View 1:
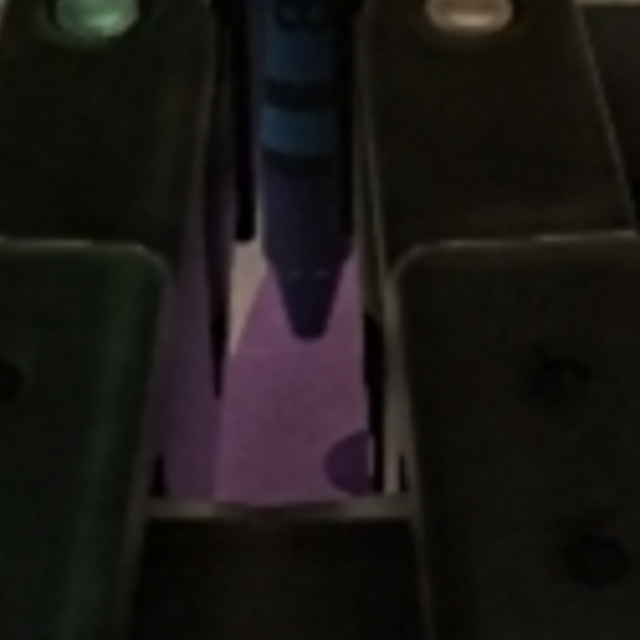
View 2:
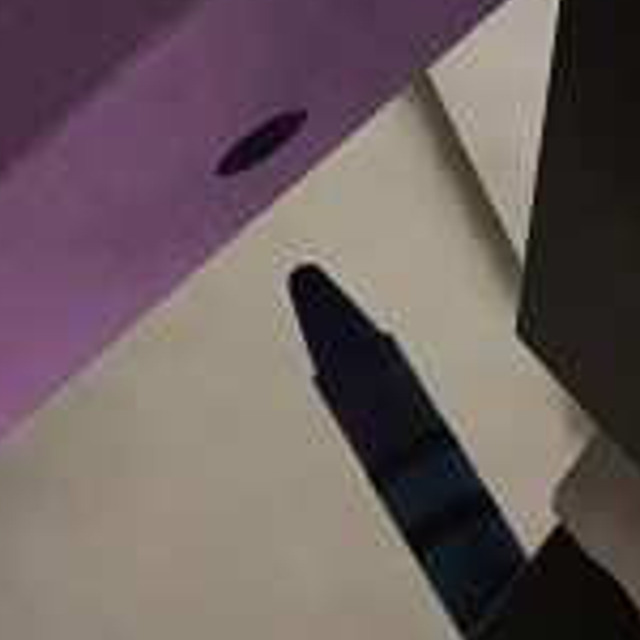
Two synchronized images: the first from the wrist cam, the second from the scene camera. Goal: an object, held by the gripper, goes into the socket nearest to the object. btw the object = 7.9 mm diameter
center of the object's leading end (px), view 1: (308, 336)
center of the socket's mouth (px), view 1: (378, 462)
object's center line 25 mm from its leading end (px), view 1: (305, 80)
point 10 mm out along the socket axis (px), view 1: (367, 370)
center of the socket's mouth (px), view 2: (261, 143)
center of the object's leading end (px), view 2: (298, 267)
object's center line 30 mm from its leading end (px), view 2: (480, 572)
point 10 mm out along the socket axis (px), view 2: (329, 241)
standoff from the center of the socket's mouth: 8 mm
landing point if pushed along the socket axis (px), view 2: (243, 188)
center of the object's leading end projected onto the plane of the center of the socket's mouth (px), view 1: (318, 410)
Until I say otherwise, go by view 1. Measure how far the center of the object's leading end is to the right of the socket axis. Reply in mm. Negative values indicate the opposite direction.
-4
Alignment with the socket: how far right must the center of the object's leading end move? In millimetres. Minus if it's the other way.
4
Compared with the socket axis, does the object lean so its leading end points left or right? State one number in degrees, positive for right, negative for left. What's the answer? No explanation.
-5
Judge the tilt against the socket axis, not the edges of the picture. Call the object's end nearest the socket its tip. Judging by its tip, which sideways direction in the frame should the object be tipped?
Right
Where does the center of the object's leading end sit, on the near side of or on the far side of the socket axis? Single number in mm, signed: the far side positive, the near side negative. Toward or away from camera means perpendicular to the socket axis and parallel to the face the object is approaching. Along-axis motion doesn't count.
8
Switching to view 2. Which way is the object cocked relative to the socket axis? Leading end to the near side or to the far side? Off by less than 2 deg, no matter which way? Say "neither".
far side
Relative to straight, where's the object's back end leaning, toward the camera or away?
It's leaning toward the camera.
